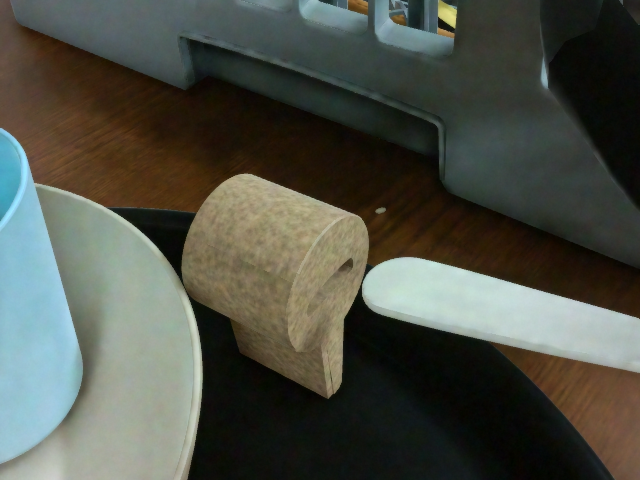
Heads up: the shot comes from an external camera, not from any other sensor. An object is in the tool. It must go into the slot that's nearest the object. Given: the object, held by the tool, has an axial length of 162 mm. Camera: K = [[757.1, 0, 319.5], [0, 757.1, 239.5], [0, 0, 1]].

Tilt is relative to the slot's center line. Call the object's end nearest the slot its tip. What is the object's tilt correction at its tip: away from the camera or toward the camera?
The tip needs 8° toward the camera.
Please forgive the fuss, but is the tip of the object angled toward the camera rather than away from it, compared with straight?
No
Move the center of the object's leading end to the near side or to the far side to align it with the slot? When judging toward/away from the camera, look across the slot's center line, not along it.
Far side
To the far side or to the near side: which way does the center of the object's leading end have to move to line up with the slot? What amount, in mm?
Far side, 3 mm
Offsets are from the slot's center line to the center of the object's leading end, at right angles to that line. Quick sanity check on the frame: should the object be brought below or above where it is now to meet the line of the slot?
Below
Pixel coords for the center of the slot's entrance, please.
[330, 284]
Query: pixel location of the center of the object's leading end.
[368, 275]
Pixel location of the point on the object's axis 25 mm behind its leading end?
[450, 298]
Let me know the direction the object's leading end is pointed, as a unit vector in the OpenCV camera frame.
[-0.80, -0.21, 0.56]
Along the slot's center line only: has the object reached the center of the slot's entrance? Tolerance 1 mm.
No
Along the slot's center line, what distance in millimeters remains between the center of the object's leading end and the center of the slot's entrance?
10 mm
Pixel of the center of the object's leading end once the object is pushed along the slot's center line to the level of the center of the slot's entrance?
[336, 261]
